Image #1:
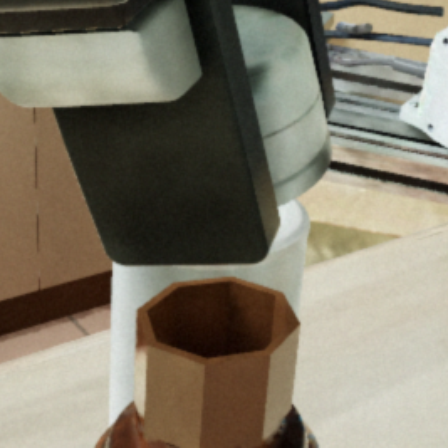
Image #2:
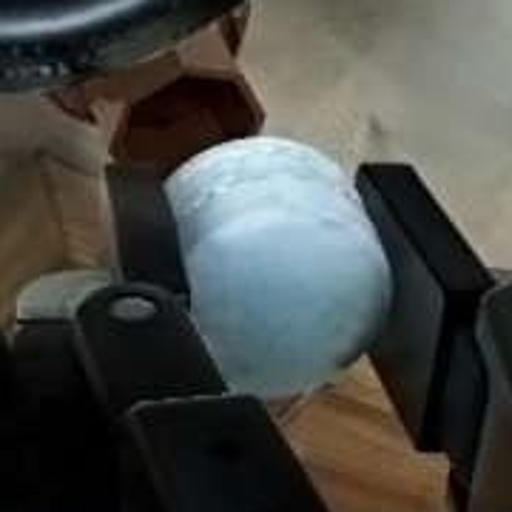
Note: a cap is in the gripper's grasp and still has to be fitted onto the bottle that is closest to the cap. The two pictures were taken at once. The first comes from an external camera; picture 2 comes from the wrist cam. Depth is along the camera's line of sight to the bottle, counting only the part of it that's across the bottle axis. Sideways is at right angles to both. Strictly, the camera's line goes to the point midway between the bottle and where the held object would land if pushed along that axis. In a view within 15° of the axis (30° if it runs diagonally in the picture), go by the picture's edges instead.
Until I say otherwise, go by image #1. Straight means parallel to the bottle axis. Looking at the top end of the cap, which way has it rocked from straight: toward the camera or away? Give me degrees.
Toward the camera, 6°

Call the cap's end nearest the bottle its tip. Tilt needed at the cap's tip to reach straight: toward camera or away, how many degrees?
Toward, 6°

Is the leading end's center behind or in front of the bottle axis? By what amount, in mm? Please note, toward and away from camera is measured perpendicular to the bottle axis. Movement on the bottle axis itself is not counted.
1.9 mm behind

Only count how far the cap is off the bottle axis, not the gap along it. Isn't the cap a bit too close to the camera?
No
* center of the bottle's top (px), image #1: [219, 317]
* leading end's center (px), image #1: [230, 166]
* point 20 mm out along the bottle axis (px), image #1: [228, 200]
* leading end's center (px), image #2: [251, 233]
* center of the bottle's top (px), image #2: [187, 133]
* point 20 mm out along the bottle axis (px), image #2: [228, 216]
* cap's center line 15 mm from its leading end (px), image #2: [273, 292]
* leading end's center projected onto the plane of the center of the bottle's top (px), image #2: [199, 129]
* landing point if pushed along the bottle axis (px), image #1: [219, 310]

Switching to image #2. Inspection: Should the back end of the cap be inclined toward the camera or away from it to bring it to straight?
The back end should be inclined 14° away from the camera.
